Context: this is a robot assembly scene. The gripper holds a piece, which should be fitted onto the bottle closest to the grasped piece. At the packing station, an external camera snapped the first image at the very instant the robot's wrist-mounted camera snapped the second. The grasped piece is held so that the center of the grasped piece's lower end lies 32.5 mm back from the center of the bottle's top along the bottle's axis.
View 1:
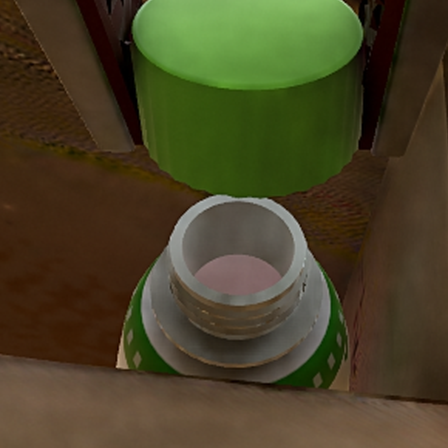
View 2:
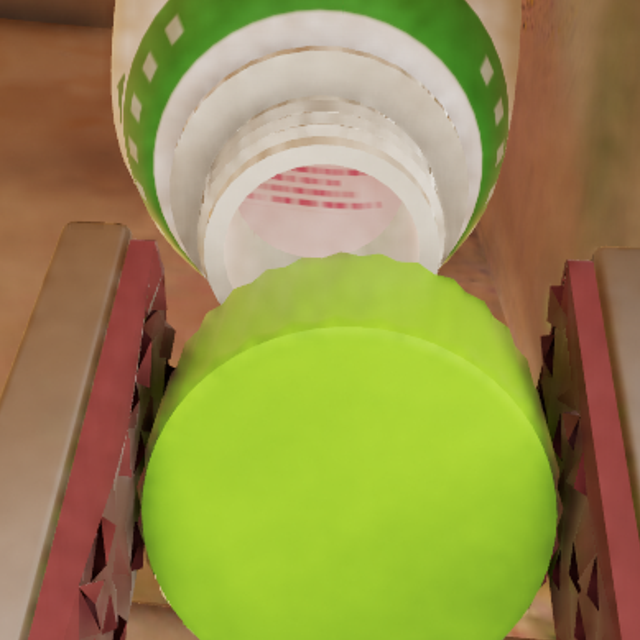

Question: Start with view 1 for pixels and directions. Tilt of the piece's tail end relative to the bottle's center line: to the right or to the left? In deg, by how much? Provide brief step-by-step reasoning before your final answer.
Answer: Leading end at (253, 127)
10 mm back along its center line: (251, 66)
If it were straight, that would be at (255, 76)
The difference has a component of 4.5 px to the left
At about 7.47 px/mm, that's 4.5 / 7.47 = 0.6 mm
Its tail end leans asin(0.6 / 10) = 3° that way, so its leading end points to the right
So: Left, 3°
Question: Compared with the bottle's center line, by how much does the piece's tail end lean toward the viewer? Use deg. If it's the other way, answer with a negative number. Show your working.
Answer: If it were straight, the piece would be seen about 42° from end-on
It's seen about 54° from end-on
Its tail end leans 54 - 42 = 12° away from the viewer, so its leading end points toward the viewer
So: -12
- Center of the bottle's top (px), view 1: (239, 246)
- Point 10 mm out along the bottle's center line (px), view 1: (239, 215)
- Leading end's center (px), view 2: (351, 434)
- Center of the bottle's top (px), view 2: (322, 255)
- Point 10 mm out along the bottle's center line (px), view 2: (324, 301)
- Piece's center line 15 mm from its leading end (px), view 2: (348, 516)
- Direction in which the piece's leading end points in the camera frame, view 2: [0.04, -0.35, 0.94]
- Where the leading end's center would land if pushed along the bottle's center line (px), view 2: (339, 255)
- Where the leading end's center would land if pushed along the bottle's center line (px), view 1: (248, 247)
